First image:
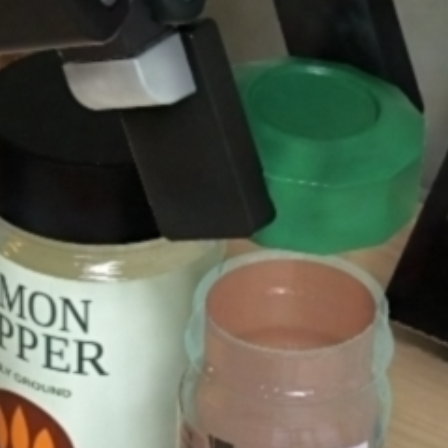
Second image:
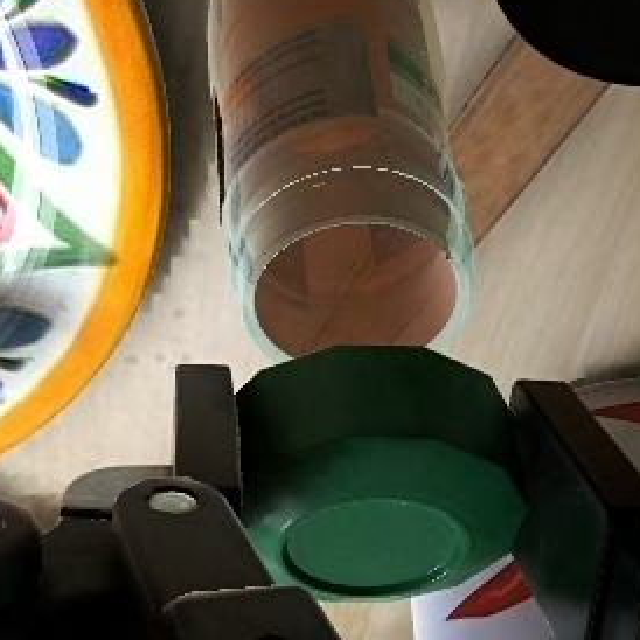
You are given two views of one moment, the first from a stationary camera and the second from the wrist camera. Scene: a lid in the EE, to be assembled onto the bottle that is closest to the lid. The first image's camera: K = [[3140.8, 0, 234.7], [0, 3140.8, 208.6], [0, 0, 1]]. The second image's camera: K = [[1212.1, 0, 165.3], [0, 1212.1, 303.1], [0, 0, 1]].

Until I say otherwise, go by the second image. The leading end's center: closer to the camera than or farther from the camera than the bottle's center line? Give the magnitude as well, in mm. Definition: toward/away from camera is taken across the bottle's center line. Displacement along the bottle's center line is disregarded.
Farther, 1.6 mm
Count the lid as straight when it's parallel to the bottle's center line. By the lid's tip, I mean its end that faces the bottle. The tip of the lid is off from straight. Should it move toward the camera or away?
away
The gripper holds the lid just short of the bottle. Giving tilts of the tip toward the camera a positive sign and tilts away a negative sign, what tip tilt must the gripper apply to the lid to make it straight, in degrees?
-5.4°
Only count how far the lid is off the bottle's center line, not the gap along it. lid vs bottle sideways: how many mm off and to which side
1.7 mm, left
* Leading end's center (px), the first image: (301, 186)
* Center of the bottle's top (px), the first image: (290, 300)
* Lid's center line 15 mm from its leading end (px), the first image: (312, 114)
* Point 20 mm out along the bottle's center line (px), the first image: (295, 205)
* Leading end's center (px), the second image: (359, 439)
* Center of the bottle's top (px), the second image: (355, 304)
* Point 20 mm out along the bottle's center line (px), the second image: (368, 401)
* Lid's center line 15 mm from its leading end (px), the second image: (370, 534)
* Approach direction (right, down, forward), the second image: [0.03, -0.67, 0.74]
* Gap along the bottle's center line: 25.2 mm
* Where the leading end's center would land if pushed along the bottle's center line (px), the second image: (345, 313)
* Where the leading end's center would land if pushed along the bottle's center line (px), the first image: (295, 307)
